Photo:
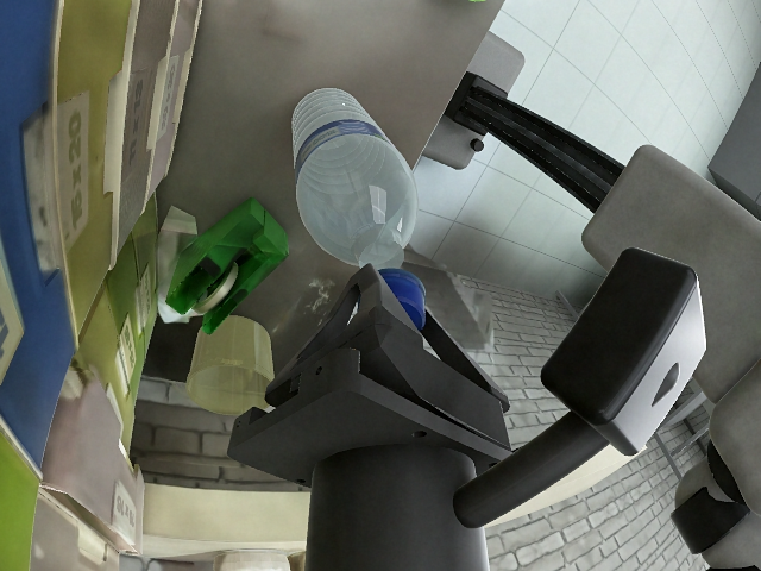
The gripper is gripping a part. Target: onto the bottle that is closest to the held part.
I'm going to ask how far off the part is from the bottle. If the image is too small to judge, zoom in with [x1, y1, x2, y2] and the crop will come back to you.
[330, 200, 460, 330]
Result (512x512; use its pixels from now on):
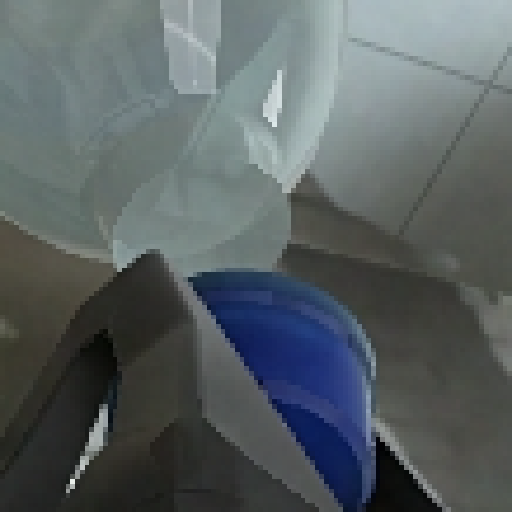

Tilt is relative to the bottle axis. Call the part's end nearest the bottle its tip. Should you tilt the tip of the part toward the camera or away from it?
toward

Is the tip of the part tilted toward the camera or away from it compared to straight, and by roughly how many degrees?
Away from the camera, 5°

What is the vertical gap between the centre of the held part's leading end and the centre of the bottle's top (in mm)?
23 mm

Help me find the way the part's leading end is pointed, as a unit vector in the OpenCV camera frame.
[0.04, -0.65, 0.76]

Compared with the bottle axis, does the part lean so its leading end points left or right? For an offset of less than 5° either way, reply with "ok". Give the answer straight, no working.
right

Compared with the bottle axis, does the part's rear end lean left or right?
left

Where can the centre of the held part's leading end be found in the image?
(240, 375)

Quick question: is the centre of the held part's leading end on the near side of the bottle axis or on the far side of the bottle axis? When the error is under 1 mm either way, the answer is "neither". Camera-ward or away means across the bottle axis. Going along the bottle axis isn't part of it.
far side

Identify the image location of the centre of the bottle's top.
(202, 235)

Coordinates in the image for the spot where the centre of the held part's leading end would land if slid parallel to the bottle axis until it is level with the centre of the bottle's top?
(200, 268)
